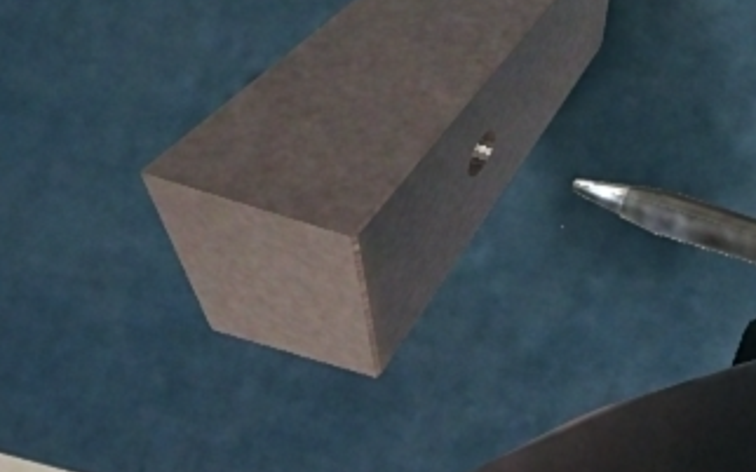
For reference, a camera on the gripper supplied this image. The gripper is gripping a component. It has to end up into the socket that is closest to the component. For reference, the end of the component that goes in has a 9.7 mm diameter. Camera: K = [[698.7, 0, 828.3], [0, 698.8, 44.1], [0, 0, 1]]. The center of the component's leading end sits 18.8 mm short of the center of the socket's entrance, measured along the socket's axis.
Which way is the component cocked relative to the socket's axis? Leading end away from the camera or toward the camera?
Away

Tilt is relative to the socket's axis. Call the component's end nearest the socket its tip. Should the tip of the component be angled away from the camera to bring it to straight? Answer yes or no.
no

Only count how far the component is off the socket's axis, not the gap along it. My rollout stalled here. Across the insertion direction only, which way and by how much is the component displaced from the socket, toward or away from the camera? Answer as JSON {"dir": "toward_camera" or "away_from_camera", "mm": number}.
{"dir": "away_from_camera", "mm": 8.9}
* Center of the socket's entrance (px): (482, 153)
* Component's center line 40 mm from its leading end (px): (743, 236)
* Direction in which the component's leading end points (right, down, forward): [-0.96, -0.29, 0.03]
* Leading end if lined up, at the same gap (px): (568, 181)
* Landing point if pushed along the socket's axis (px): (493, 158)
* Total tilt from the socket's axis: 7°
